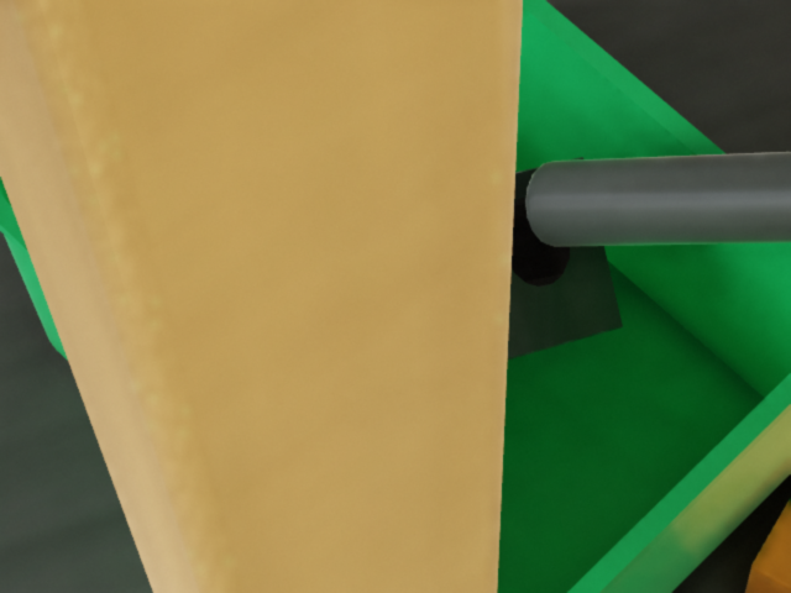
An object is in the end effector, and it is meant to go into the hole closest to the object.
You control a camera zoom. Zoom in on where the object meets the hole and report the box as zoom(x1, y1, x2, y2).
zoom(351, 0, 791, 440)
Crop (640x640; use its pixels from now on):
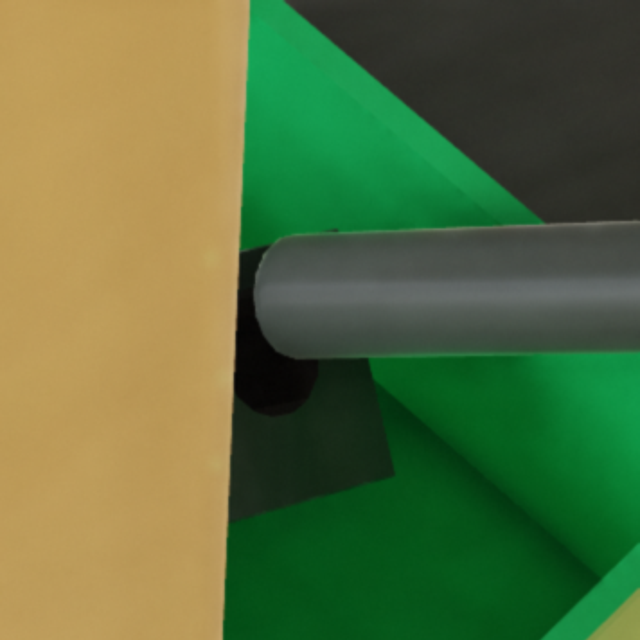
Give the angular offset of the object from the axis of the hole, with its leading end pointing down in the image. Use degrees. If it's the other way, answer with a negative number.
-8.8
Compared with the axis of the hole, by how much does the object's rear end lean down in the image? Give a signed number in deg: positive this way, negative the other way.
8.8
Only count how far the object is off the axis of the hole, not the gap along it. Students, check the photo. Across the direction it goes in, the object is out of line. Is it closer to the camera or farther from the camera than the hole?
Closer
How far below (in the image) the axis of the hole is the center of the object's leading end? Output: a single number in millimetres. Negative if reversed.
-6.4
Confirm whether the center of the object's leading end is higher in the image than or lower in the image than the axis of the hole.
Higher
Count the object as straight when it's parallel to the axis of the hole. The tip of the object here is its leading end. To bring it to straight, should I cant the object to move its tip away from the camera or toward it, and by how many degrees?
Tip away from the camera, 10.2°
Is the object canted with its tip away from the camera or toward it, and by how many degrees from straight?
Tip toward the camera, 10.2°
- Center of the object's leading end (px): (284, 296)
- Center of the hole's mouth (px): (269, 350)
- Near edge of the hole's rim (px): (220, 361)
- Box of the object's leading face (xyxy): [247, 234, 320, 358]
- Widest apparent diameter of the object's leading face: 124 px
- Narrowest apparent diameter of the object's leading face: 72 px
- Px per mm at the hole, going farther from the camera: 5.7
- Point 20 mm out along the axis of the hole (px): (375, 328)
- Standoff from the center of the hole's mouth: 5.8 mm
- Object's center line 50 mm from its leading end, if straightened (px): (565, 233)
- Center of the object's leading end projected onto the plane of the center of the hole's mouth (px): (254, 303)
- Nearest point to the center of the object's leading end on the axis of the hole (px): (299, 344)
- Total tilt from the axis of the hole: 13.4°
